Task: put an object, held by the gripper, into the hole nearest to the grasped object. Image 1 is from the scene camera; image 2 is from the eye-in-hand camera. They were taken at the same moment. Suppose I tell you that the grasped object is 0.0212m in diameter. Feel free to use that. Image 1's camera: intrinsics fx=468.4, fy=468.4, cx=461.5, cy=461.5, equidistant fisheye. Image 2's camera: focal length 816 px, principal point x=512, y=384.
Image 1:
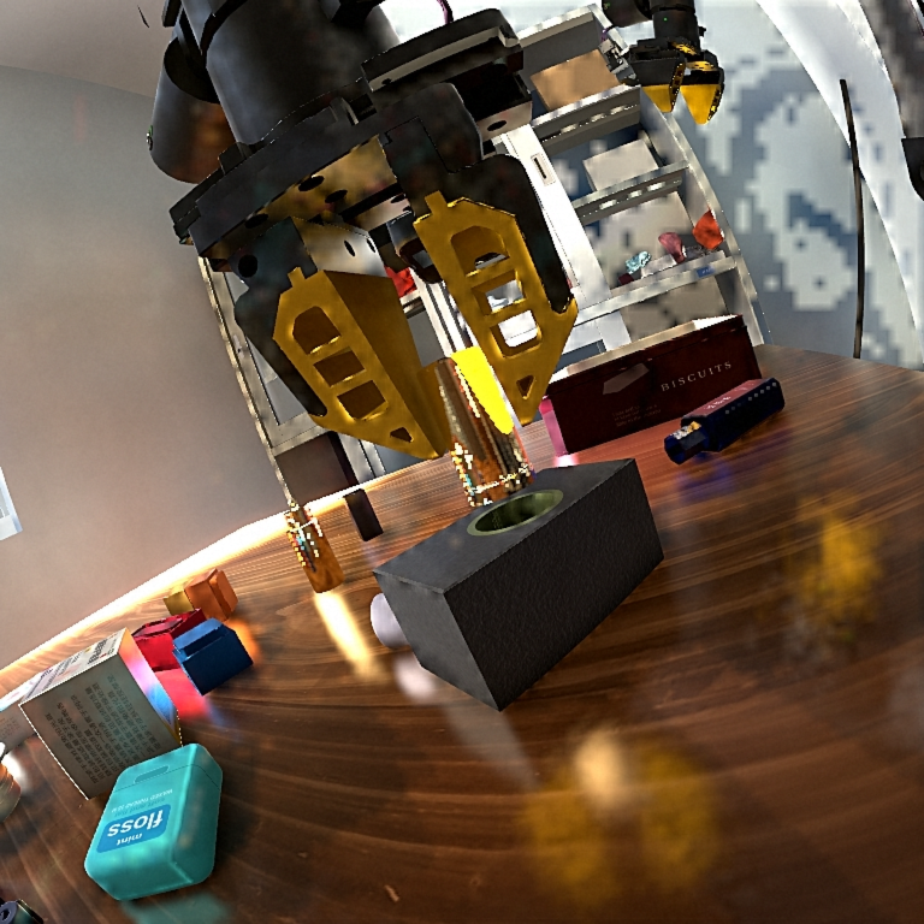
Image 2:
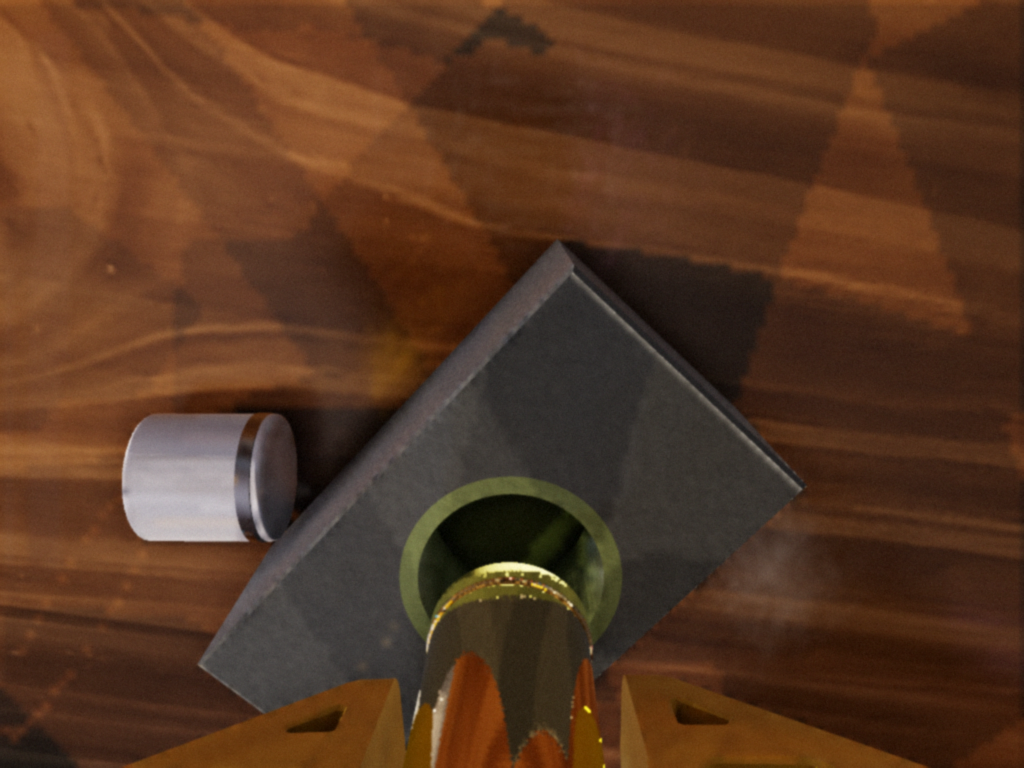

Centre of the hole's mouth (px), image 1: x=514, y=511
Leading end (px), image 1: x=503, y=490
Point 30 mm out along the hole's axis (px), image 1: x=478, y=419
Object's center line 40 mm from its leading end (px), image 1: x=449, y=363
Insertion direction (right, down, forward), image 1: [0.38, 0.92, 0.14]
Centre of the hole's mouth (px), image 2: x=510, y=580
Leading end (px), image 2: x=510, y=635
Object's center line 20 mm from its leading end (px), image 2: x=506, y=737
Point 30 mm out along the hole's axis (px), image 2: x=511, y=721
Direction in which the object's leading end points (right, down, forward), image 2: [0.01, -0.25, 0.97]
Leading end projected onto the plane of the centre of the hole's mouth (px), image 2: x=510, y=603
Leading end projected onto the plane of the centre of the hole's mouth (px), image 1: x=513, y=515
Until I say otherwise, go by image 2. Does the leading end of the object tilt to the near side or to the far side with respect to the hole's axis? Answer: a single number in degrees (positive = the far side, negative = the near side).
+1
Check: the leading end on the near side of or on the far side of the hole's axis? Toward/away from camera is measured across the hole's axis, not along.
Far side
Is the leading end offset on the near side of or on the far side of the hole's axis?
Far side
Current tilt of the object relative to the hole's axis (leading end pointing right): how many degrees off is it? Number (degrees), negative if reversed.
+1
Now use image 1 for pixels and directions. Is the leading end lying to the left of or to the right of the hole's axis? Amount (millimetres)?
Left, 1 mm
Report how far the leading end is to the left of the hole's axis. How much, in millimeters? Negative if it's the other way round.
+1
